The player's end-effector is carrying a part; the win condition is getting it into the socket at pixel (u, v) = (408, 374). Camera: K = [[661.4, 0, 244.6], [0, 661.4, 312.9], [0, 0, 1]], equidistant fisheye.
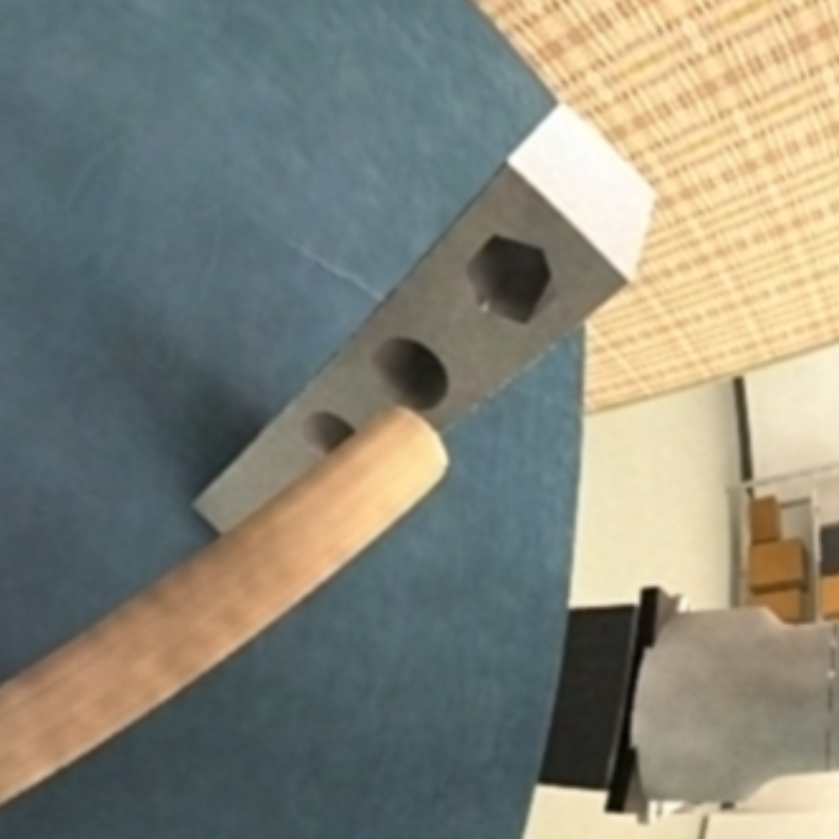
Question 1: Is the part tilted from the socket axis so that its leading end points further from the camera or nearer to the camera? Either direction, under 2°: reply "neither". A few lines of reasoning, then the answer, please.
If it were straight, the part would be seen about 47° from end-on
It's seen about 64° from end-on
Its back end leans 64 - 47 = 17° further from the camera, so its leading end points nearer to the camera
=> nearer

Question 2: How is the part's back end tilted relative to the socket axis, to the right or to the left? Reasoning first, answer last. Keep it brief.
Leading end at (419, 437)
50 mm back along its center line: (171, 634)
If it were straight, that would be at (234, 675)
The difference has a component of 75.3 px to the left
At about 7.45 px/mm, that's 75.3 / 7.45 = 10.1 mm
Its back end leans asin(10.1 / 50) = 12° that way, so its leading end points to the right
=> left

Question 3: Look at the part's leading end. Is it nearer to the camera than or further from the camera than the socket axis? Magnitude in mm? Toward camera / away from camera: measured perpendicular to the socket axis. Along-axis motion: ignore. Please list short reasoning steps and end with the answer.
Leading end at (419, 437), socket at (408, 374)
Gap along the axis ≈ 21.0 mm
Pushed straight in, it lands at (466, 369)
Its miss has a component of 38.6 px nearer to the camera
Scale that way ≈ 3.91 px/mm
Offset = 38.6 / 3.91 = 9.9 mm
=> nearer, 9.9 mm

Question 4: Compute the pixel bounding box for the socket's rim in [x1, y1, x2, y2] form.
[370, 337, 448, 410]

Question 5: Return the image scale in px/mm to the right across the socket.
5.0

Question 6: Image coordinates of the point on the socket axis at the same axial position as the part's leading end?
(357, 438)
